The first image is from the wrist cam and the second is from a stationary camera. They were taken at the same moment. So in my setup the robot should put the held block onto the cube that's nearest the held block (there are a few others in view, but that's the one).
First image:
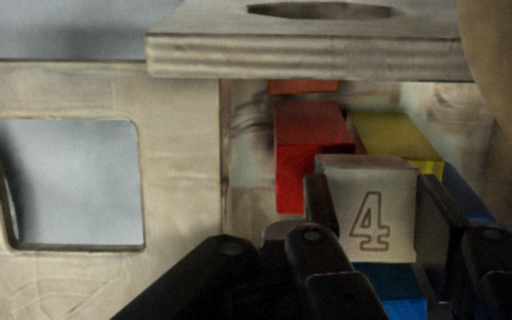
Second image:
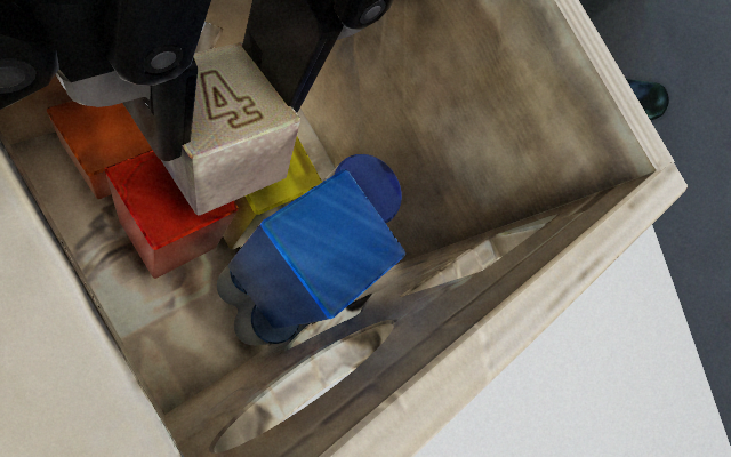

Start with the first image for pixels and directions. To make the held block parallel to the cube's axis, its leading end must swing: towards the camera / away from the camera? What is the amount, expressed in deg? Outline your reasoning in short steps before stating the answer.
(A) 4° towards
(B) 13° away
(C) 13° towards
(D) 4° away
Leading end at [355, 195]
20 mm back along its center line: [365, 209]
If it were straight, that would be at [365, 223]
The difference has a component of 12.8 px towards the camera
At about 2.79 px/mm, that's 12.8 / 2.79 = 4.6 mm
Its tail end leans asin(4.6 / 20) = 13° that way, so its leading end points away from the camera
Answer: C
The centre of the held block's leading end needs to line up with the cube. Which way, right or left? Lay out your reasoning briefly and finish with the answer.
Leading end at [355, 195], cube at [315, 180]
Gap along the axis ≈ 12.2 mm
Pushed straight on, it lands at [350, 181]
Its miss has a component of 33.6 px right
Scale that way ≈ 2.72 px/mm
Offset = 33.6 / 2.72 = 12.4 mm
Answer: Left
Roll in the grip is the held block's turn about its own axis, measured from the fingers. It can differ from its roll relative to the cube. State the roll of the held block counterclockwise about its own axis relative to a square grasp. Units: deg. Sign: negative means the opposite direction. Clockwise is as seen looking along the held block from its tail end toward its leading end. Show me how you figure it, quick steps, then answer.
Across its leading end, its midline runs from [313, 195] to [397, 196]
Square in the fingers, that would run from [313, 195] to [397, 195]
So it's rolled about 1° clockwise
Answer: -1
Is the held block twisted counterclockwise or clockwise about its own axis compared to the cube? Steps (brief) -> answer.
Across its leading end, its midline runs from [313, 195] to [397, 196]
Matched to the cube, that would run from [313, 196] to [397, 195]
So it's rolled about 2° clockwise
Answer: Clockwise
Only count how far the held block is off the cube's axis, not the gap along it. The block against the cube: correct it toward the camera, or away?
toward the camera
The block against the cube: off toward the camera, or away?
away
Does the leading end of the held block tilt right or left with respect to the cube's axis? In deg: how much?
4° left
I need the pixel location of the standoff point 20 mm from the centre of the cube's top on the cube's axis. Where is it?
[320, 204]
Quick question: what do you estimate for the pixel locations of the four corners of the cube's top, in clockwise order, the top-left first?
[276, 144], [356, 143], [352, 214], [276, 215]
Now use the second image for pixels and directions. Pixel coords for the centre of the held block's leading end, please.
[219, 159]
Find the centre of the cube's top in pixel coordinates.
[175, 189]
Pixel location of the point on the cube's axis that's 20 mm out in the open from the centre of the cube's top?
[178, 164]
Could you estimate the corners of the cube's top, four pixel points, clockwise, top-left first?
[102, 167], [195, 133], [240, 209], [153, 251]
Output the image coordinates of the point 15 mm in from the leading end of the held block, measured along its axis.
[219, 126]
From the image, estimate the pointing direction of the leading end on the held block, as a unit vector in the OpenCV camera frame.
[-0.29, 0.45, 0.84]
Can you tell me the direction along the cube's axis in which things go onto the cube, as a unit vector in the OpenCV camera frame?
[-0.43, 0.26, 0.87]
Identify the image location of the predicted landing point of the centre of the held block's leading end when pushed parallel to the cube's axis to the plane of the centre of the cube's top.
[214, 174]
